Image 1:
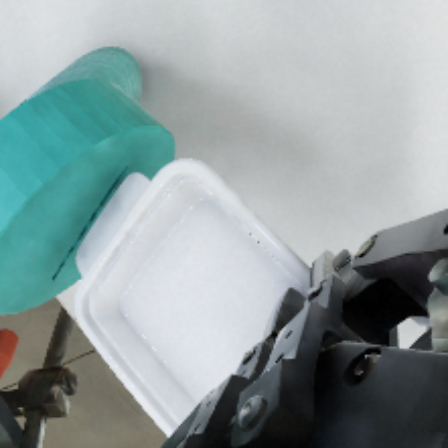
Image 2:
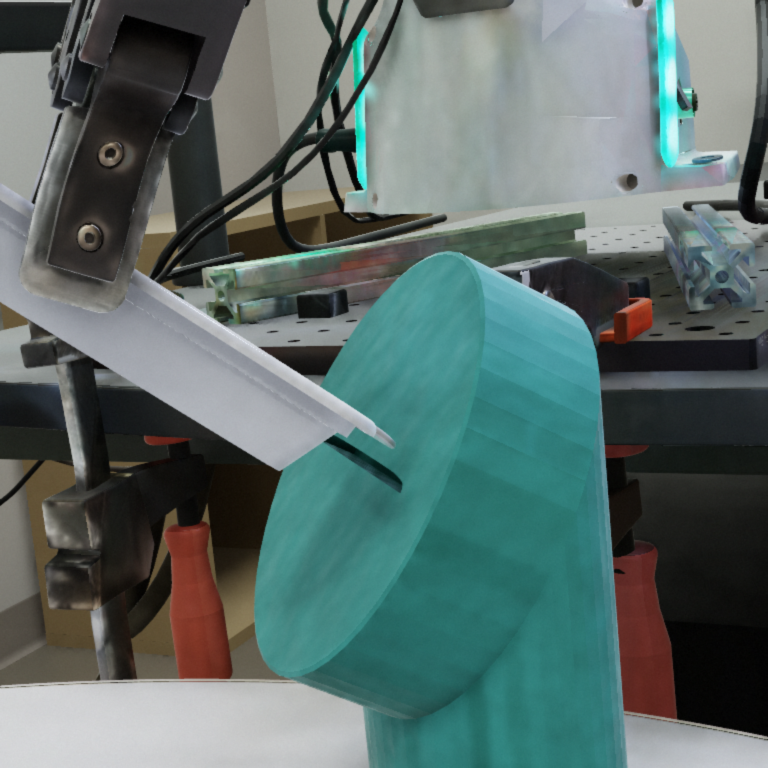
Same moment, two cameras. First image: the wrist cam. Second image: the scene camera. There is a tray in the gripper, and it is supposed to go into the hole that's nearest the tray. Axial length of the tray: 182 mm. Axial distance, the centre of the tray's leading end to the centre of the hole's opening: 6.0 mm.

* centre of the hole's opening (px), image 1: [85, 228]
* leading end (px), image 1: [100, 213]
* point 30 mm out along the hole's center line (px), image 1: [127, 273]
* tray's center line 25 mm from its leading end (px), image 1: [134, 255]
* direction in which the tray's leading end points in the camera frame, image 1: [-0.66, -0.66, 0.35]
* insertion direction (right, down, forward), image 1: [-0.72, -0.65, 0.22]
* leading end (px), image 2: [370, 431]
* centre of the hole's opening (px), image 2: [358, 457]
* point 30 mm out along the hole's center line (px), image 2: [258, 414]
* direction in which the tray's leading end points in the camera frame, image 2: [0.79, 0.52, 0.32]
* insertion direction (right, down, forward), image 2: [0.86, 0.39, 0.33]
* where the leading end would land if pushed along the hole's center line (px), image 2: [390, 440]
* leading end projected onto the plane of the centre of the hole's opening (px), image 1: [92, 204]
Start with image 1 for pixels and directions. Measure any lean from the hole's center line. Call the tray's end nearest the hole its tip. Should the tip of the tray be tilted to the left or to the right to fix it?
The tip should be tilted to the left.
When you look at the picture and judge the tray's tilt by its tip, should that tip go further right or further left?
The tip should go further left.
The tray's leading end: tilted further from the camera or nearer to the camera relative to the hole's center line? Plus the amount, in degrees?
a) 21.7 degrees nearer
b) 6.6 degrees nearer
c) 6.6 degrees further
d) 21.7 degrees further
c
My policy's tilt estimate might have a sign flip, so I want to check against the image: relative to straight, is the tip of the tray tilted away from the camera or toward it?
The tip is tilted away from the camera.
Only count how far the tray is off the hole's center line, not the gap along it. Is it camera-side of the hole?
Yes.
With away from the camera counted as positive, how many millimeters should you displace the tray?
16 mm
